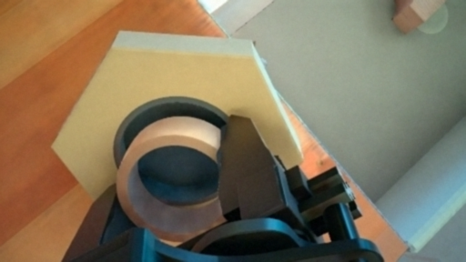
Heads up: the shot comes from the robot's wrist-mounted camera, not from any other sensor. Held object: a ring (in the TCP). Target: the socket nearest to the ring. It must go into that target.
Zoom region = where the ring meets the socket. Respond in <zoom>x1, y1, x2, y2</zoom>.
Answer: <zoom>30, 22, 270, 262</zoom>
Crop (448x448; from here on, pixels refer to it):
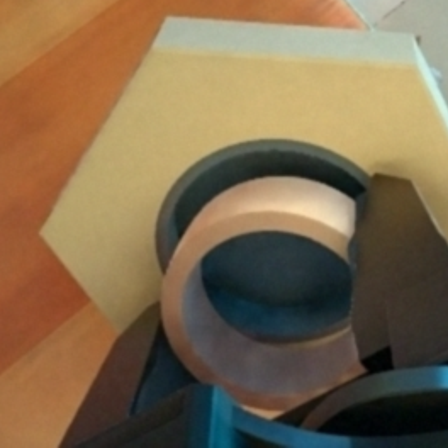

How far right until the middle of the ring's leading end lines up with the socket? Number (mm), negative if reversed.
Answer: -2.1

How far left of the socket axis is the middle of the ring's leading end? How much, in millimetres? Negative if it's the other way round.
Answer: -2.1

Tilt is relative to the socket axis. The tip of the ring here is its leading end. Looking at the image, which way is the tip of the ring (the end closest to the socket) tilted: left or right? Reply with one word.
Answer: right

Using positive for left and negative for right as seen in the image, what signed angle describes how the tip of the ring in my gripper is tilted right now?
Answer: -5.0°

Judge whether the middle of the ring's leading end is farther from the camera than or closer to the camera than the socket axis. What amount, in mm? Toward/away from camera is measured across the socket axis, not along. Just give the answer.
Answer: Farther, 2.3 mm

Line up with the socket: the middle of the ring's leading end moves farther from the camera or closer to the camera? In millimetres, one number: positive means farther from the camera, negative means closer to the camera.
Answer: -2.3

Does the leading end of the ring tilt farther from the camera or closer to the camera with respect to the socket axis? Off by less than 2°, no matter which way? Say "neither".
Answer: Farther
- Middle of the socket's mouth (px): [278, 248]
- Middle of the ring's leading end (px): [287, 274]
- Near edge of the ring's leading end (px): [299, 176]
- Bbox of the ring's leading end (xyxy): [181, 174, 395, 365]
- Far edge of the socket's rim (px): [270, 334]
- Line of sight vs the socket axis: 33.8°
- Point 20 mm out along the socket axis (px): [271, 312]
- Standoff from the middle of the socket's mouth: 5.2 mm
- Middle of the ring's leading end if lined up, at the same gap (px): [277, 263]
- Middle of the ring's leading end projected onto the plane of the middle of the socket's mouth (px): [289, 258]
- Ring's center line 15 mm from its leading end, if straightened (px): [282, 324]
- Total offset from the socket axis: 3.1 mm
